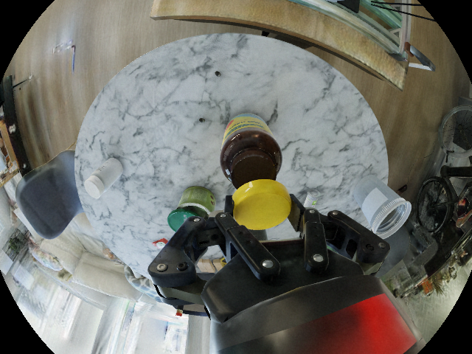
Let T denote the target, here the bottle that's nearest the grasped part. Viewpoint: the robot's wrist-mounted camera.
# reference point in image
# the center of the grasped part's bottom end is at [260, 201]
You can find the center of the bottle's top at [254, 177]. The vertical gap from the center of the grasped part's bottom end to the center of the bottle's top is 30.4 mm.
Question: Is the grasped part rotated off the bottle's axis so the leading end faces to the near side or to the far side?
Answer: Near side
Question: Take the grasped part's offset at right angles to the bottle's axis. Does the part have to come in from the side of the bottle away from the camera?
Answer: Yes
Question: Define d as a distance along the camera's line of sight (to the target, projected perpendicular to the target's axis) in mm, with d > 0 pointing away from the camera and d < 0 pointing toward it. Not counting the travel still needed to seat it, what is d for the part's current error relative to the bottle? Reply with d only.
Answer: 9
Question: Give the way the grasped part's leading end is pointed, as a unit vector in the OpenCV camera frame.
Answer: [-0.03, -0.62, 0.78]
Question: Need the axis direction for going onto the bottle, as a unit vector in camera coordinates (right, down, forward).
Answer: [0.00, -0.52, 0.85]
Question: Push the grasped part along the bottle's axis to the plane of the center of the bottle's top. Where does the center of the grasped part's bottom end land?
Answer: [257, 184]
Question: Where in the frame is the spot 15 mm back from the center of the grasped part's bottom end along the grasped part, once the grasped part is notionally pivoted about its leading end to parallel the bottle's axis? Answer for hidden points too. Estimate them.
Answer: [262, 212]
